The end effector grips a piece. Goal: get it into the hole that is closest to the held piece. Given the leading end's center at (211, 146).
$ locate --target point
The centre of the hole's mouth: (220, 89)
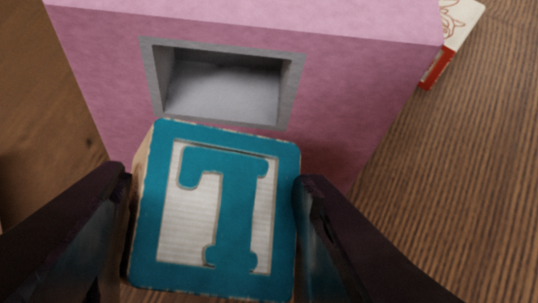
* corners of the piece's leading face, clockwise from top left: (155, 114), (301, 142), (251, 169), (136, 148)
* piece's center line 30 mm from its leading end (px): (192, 291)
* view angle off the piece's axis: 75°
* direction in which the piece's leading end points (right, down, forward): [0.11, -0.93, 0.36]
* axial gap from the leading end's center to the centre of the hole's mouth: 17.5 mm
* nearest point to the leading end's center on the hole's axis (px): (210, 153)
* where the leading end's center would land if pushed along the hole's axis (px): (220, 80)
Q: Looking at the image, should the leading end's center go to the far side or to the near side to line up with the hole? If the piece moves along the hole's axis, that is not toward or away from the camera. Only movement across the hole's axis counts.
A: far side
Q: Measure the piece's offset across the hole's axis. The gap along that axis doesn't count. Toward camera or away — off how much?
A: 3.9 mm toward the camera.
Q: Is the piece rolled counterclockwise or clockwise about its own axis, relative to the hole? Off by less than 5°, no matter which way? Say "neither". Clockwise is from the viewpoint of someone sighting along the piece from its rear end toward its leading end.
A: clockwise
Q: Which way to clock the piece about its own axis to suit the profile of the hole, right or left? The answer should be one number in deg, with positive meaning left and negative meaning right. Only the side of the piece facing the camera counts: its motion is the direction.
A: 17
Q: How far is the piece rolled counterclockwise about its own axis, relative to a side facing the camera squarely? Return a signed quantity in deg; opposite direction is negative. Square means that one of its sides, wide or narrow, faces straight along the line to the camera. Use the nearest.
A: -13
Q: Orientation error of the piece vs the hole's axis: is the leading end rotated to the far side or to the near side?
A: near side
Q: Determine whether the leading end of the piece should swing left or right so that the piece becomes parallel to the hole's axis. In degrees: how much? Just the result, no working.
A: right, 1°
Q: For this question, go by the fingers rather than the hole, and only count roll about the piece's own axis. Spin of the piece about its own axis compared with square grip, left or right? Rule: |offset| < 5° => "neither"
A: right
